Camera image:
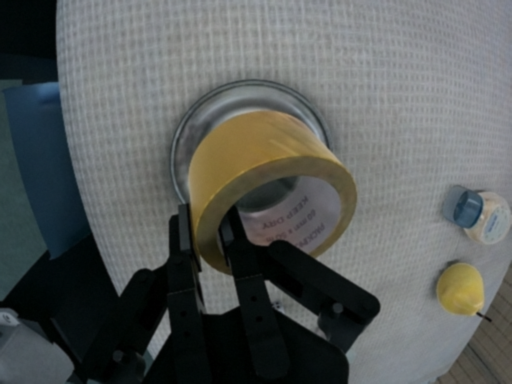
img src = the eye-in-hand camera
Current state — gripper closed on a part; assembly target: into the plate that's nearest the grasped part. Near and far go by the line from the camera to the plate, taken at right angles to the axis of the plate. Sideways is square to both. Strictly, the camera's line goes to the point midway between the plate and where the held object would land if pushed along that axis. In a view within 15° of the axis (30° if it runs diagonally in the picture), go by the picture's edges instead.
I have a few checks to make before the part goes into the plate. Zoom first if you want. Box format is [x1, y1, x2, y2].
[100, 40, 390, 330]
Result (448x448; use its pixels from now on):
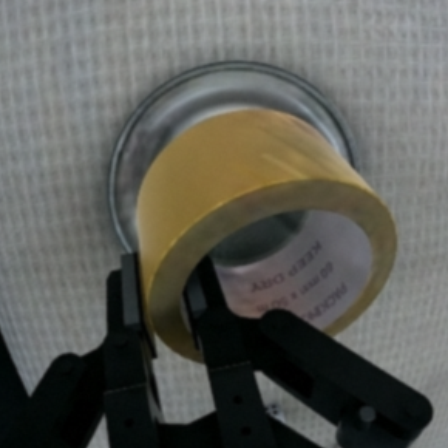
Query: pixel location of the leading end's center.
(243, 208)
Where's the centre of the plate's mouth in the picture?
(238, 194)
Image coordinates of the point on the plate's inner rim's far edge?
(282, 293)
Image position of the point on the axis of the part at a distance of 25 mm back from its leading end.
(258, 243)
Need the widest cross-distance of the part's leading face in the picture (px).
209
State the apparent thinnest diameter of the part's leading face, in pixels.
166
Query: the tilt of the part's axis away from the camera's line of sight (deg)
39
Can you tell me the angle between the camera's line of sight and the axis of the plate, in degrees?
16
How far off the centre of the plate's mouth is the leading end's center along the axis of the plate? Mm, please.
Can't tell exactly from this far: roughly 25 to 47 mm. A closer look would settle it.
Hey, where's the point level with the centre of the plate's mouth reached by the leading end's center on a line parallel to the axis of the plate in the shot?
(236, 193)
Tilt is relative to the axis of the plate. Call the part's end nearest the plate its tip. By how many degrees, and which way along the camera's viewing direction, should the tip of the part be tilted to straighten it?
21° away from the camera
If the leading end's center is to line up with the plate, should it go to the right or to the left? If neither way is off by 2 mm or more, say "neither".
neither
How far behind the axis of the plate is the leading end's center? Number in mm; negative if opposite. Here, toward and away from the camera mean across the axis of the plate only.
-1
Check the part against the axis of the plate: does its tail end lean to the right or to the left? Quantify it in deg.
0°
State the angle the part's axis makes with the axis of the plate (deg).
21
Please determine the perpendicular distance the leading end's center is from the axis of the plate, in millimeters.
1
